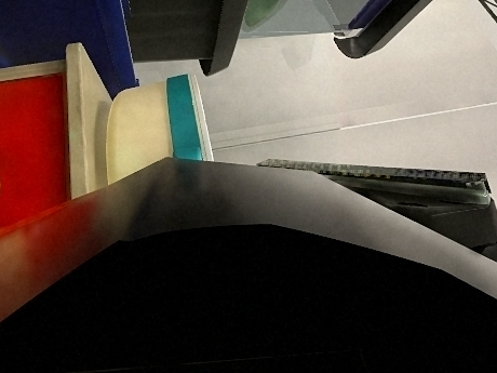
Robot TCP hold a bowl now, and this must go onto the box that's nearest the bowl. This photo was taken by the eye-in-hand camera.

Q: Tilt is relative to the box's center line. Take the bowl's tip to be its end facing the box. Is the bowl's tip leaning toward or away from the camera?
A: It's leaning away from the camera.
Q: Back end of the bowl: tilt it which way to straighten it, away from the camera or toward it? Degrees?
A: Away from the camera, 8°
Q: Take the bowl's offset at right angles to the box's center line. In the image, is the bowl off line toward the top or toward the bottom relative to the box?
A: Toward the top
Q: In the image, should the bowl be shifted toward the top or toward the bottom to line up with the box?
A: Toward the bottom
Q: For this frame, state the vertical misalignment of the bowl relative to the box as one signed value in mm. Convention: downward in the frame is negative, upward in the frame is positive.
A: +1.5 mm
